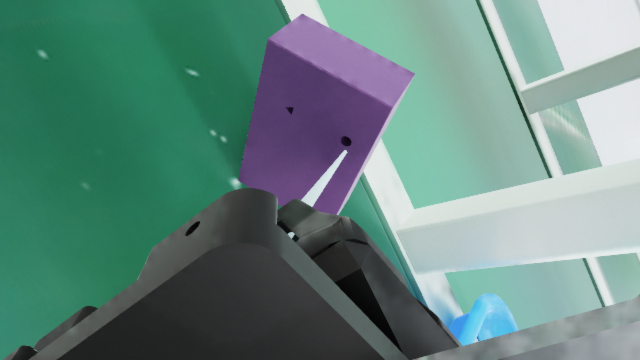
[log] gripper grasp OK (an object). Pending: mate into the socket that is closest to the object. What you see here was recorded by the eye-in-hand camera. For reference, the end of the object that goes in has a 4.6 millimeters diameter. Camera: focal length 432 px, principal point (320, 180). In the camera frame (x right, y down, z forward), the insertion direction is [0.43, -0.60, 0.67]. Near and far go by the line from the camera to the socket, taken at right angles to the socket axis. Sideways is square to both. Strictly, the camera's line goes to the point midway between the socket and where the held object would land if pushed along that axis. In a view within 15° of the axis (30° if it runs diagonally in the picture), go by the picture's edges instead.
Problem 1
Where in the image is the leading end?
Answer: (345, 151)
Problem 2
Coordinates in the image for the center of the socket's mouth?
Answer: (345, 141)
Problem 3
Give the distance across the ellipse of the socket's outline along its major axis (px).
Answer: 12 px
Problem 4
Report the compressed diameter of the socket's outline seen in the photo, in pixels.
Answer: 9 px
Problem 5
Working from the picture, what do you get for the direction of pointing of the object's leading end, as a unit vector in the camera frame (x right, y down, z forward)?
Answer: [0.54, -0.72, 0.45]
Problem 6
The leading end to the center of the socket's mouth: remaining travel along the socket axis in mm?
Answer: 10.3 mm
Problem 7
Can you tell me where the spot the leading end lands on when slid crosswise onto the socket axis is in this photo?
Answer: (336, 154)
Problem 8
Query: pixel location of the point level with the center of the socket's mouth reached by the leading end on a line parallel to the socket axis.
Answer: (355, 137)
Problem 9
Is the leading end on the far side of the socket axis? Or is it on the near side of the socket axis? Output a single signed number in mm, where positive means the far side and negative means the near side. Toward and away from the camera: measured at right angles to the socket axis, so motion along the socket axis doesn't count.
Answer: -4.6
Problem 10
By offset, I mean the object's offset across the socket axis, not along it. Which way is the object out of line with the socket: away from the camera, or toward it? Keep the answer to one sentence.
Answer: It is out of line toward the camera.
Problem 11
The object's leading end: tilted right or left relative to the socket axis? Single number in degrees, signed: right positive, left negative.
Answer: 1
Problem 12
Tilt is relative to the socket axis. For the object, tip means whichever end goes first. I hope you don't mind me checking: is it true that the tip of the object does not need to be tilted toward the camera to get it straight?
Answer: Yes
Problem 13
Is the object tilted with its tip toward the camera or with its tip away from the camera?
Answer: It's tilted 16° with its tip toward the camera.
